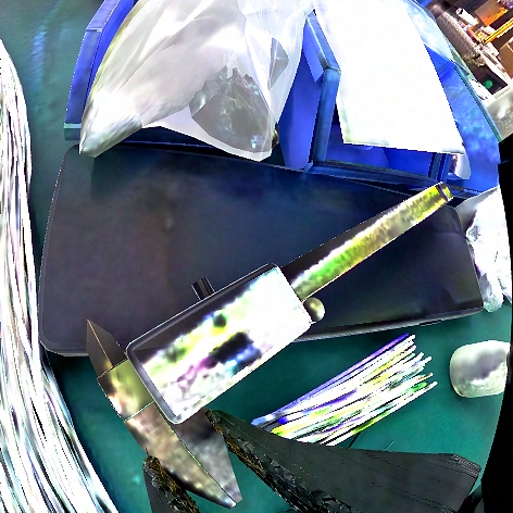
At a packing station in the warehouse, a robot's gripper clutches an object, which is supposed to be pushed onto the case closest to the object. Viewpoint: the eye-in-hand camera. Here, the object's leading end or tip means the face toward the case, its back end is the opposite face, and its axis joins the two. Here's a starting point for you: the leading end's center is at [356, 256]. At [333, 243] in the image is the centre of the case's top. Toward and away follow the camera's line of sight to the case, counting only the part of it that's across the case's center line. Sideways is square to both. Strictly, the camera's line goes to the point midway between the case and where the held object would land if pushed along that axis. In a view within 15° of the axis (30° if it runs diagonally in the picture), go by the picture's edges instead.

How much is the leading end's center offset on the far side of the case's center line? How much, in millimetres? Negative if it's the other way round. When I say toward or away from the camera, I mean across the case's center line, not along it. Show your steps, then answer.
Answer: Leading end at [356, 256], case at [333, 243]
Gap along the axis ≈ 24.2 mm
Pushed straight on, it lands at [330, 272]
Its miss has a component of 18.4 px closer to the camera
Scale that way ≈ 1.36 px/mm
Offset = 18.4 / 1.36 = 13.5 mm
Final answer: -13.5
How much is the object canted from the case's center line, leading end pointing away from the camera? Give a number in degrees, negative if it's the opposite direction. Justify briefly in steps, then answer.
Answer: Leading end at [356, 256]
10 mm back along its center line: [368, 248]
If it were straight, that would be at [368, 249]
The difference has a component of 0.1 px farther from the camera
At about 1.47 px/mm, that's 0.1 / 1.47 = 0.1 mm
Its back end leans asin(0.1 / 10) = 1° that way, so its leading end points closer to the camera
Final answer: -1
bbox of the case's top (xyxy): [37, 141, 486, 348]
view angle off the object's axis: 44°
